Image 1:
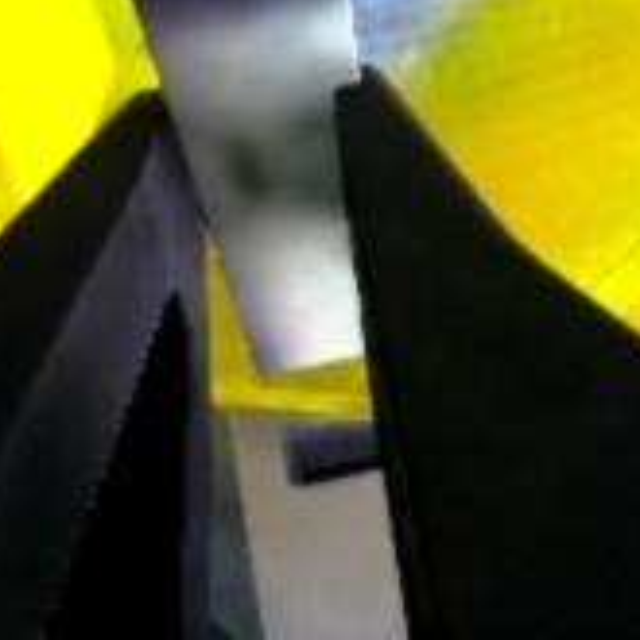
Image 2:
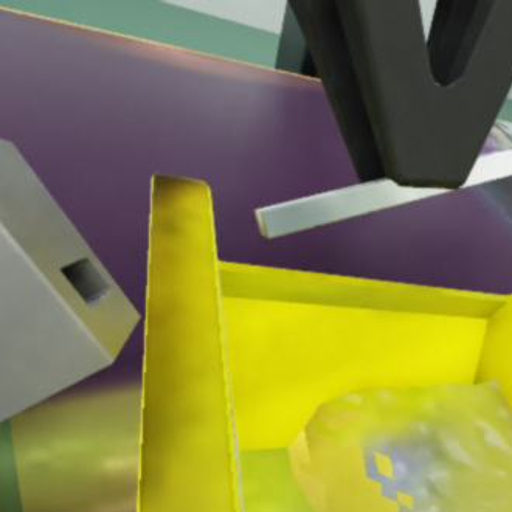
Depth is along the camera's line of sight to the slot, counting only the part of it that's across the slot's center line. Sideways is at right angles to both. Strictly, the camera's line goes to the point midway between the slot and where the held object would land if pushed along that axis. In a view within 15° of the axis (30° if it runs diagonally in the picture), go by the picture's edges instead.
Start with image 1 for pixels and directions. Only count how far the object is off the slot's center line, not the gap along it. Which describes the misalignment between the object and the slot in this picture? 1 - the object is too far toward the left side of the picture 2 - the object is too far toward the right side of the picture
1
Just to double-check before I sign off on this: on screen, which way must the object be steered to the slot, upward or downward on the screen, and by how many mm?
Downward, 4 mm
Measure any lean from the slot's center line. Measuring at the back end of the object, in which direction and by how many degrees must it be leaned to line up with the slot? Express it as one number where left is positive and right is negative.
-2°
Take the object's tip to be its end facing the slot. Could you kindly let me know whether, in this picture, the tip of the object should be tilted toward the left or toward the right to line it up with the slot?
The tip should be tilted toward the left.
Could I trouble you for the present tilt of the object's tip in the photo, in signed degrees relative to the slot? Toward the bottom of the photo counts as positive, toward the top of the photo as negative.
+11°
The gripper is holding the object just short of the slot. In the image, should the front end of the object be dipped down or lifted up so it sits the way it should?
up
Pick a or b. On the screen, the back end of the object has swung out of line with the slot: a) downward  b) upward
b
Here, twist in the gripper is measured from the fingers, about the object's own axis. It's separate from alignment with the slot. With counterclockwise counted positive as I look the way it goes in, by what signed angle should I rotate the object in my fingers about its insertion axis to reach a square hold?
-6°
